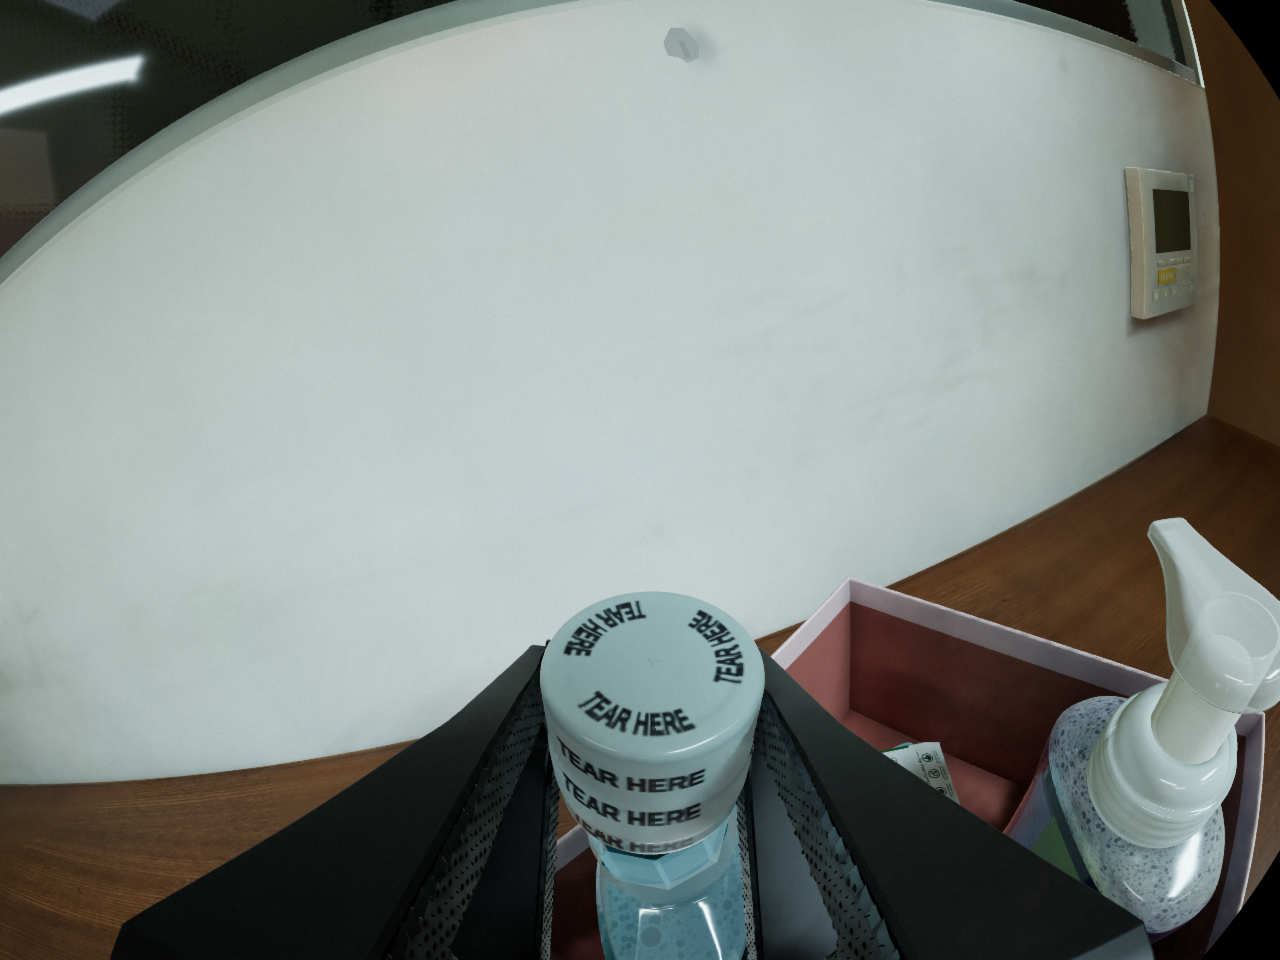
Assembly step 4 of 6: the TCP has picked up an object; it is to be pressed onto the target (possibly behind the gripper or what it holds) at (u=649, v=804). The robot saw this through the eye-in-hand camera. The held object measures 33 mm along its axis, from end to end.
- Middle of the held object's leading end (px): [650, 776]
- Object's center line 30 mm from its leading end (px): [652, 672]
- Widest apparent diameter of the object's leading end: 178 px
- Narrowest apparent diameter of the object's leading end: 148 px
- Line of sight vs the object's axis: 29.0°
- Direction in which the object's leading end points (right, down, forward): [0.01, 0.86, 0.51]
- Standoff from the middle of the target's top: 4.0 mm
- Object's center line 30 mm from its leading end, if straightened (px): [605, 664]
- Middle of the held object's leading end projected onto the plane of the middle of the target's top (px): [655, 787]
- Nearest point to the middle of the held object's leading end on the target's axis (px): [644, 793]
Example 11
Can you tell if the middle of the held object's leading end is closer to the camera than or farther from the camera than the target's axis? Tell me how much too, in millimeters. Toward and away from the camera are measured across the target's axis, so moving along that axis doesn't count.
Farther, 2.9 mm
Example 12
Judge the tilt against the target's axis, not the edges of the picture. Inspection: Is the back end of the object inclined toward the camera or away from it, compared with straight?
The back end is inclined 8.3° toward the camera.
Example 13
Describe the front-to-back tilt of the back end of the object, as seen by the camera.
Leaning toward the camera
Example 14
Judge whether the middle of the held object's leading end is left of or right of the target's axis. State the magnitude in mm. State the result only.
Right, 2.2 mm
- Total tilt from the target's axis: 13.5°
